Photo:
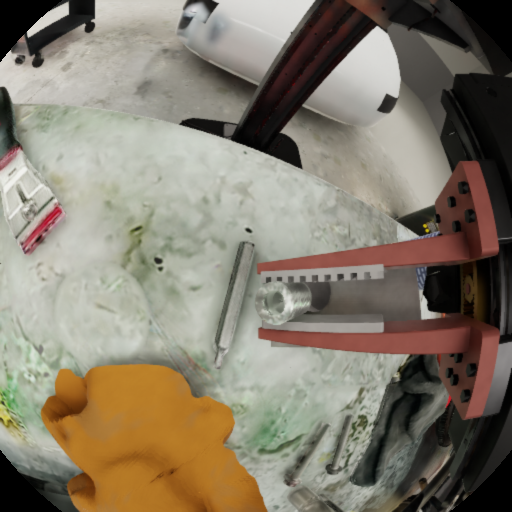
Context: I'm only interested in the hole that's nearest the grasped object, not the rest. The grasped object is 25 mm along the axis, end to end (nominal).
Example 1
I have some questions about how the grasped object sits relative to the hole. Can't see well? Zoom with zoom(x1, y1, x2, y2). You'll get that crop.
zoom(240, 230, 350, 340)
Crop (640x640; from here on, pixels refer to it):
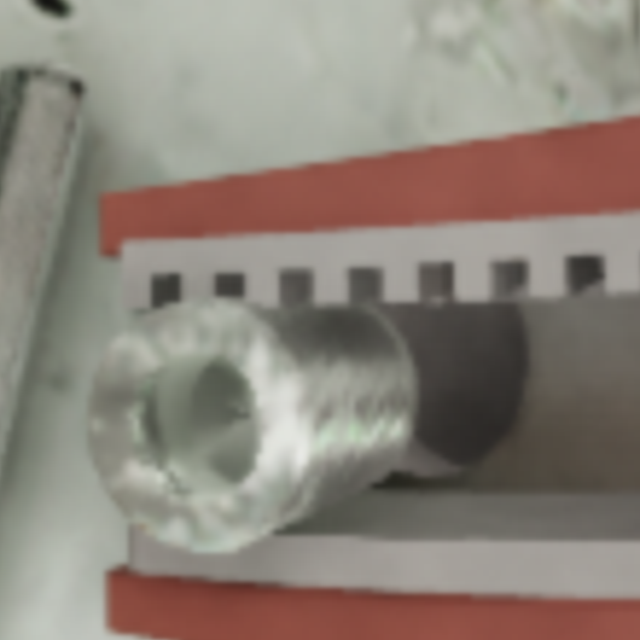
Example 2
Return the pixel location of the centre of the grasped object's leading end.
(335, 395)
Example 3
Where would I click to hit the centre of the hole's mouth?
(428, 359)
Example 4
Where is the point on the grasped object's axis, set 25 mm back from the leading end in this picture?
(197, 427)
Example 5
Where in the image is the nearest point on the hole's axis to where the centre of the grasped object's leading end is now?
(369, 351)
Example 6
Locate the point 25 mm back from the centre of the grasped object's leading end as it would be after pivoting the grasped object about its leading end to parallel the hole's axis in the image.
(145, 382)
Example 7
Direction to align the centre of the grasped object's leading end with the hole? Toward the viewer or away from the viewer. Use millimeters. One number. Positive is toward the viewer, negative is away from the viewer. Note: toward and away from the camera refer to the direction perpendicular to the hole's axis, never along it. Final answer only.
2
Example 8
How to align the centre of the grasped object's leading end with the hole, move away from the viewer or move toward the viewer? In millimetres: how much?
toward, 2 mm
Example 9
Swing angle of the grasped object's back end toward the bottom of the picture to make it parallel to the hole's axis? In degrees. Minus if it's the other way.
-5
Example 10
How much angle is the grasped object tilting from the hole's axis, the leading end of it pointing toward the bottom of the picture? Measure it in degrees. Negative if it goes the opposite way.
-5
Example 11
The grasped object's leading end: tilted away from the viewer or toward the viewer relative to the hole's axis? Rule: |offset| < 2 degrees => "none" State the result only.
away
